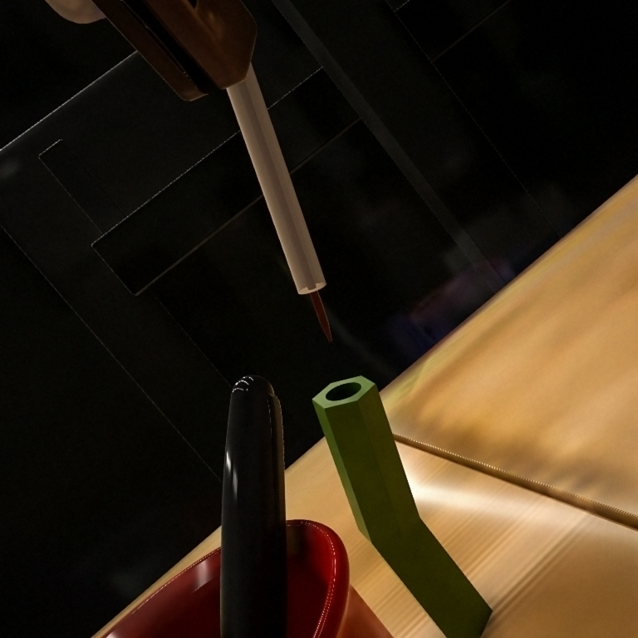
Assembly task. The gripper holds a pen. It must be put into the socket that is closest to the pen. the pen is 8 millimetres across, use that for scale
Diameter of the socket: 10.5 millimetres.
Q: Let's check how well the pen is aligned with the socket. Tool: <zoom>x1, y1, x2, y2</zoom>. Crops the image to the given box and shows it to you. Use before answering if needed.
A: <zoom>260, 210, 480, 430</zoom>
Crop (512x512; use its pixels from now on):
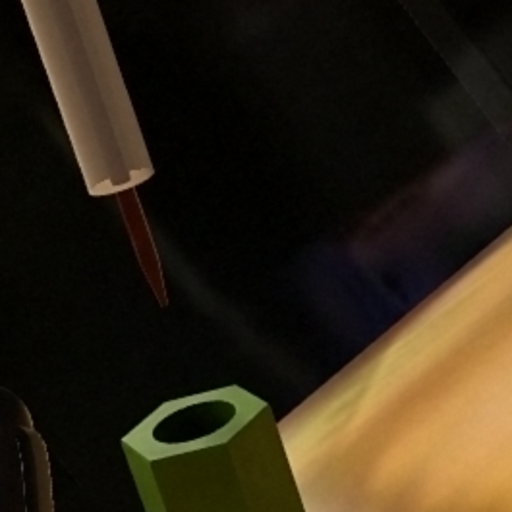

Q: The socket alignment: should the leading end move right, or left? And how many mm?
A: left, 1.2 mm

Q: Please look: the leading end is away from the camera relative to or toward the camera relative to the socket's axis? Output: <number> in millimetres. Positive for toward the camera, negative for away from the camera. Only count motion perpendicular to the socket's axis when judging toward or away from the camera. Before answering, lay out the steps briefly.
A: Leading end at (164, 305), socket at (194, 421)
Gap along the axis ≈ 14.1 mm
Pushed straight in, it lands at (199, 408)
Its miss has a component of 10.2 px away from the camera
Scale that way ≈ 3.21 px/mm
Offset = 10.2 / 3.21 = 3.2 mm
Answer: -3.2

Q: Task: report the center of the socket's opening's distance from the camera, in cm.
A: 20.6 cm

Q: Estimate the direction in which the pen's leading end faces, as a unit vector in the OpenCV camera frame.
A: [0.31, 0.91, 0.28]

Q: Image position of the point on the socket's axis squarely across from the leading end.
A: (157, 316)

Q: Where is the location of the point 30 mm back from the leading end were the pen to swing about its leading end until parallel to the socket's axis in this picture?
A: (83, 69)
